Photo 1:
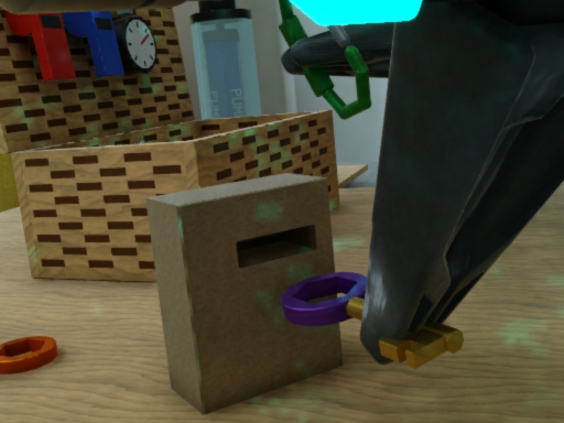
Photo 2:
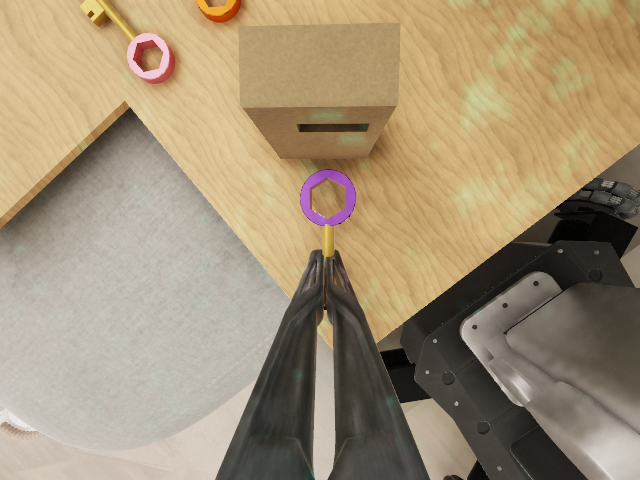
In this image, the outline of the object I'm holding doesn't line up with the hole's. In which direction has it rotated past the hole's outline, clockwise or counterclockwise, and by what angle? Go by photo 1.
Counterclockwise, 8°.
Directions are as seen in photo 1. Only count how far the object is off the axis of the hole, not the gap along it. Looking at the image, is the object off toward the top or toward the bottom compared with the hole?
It's off toward the bottom of the image.
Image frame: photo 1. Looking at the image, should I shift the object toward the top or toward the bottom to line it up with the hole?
Shift it toward the top of the image.
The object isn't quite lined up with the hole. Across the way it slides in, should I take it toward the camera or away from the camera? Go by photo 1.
toward
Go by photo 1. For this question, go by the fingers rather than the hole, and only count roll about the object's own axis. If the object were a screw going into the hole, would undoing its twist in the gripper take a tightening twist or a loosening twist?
It would take a tightening twist of 7 degrees.
